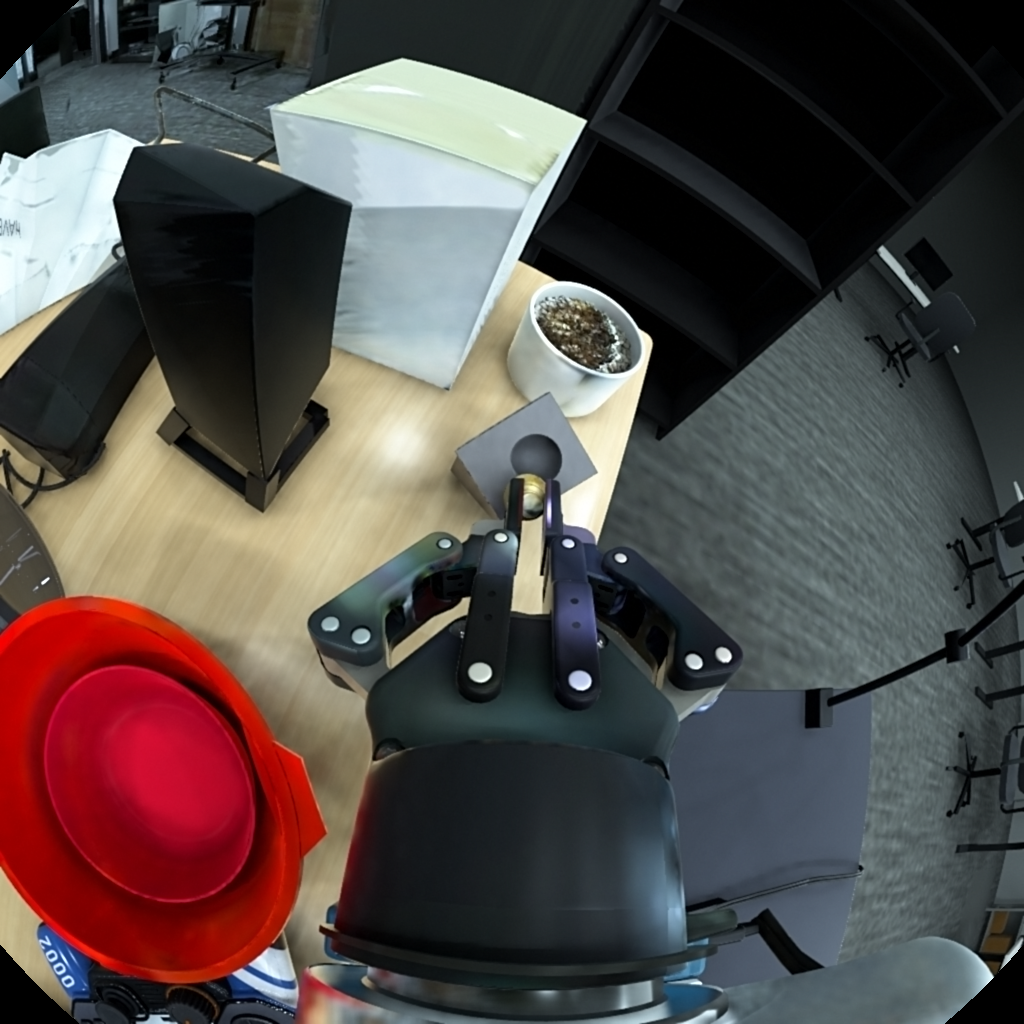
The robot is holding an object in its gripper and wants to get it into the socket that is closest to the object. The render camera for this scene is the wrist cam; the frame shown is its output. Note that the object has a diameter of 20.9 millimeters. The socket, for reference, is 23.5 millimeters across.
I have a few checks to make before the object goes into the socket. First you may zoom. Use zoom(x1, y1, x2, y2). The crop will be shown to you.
zoom(440, 390, 620, 570)
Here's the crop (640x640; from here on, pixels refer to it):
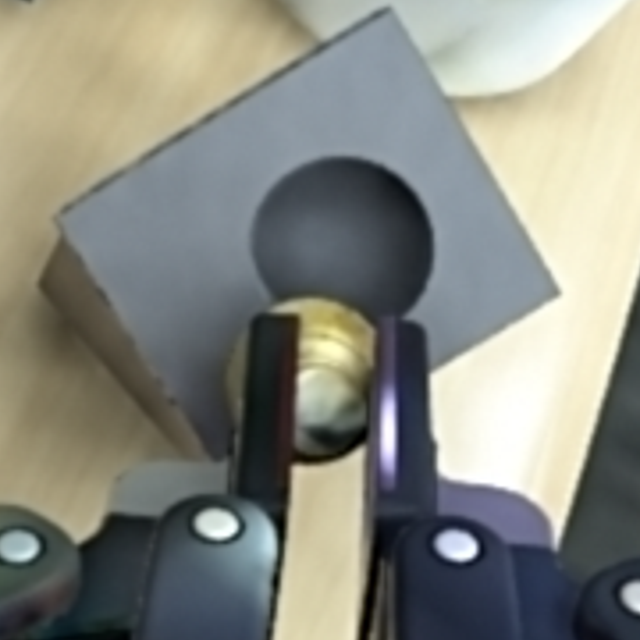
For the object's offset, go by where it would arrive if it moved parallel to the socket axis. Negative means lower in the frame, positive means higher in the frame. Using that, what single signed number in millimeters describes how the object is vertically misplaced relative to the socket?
-16.6 mm
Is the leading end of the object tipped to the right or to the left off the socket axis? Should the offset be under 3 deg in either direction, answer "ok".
ok
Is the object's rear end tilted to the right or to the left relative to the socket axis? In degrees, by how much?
1 deg right
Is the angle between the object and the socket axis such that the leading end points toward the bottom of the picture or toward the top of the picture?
down
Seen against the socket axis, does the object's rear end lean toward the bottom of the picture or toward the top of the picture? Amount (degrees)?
5 deg up
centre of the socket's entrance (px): (341, 249)
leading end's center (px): (309, 381)
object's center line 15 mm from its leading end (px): (314, 396)
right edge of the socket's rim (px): (435, 250)
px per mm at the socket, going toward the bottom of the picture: 7.9
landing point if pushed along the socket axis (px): (308, 378)
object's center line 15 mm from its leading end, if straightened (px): (311, 408)
